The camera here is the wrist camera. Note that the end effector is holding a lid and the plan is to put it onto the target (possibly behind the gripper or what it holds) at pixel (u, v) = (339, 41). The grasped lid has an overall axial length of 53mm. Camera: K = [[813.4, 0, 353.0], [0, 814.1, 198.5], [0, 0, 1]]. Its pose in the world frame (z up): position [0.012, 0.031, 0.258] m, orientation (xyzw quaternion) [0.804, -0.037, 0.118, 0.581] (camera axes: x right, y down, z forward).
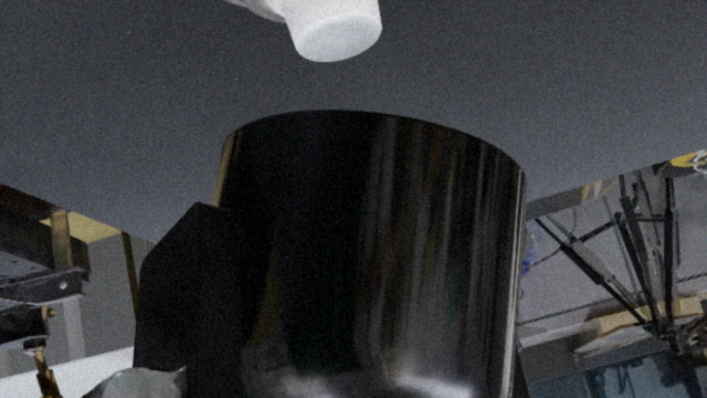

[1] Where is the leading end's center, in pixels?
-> (373, 175)
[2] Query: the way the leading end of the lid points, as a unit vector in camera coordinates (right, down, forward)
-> [0.12, -0.94, 0.32]
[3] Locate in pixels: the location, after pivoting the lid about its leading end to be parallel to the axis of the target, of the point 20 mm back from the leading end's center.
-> (401, 285)
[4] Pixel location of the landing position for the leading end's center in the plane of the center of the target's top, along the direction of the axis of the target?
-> (338, 41)
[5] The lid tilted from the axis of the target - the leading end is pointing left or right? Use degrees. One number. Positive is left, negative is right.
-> -20
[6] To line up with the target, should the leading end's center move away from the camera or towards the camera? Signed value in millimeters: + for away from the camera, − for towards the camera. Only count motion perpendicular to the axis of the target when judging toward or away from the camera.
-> 0
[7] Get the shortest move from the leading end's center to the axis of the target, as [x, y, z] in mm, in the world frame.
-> [0.4, -0.2, 0.0]
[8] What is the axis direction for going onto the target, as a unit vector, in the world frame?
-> [0.00, 0.00, -1.00]
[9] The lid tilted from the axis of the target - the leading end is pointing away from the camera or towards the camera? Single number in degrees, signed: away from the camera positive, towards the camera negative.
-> 3
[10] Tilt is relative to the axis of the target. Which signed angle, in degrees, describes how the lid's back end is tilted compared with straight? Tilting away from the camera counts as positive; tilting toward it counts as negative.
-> -3°
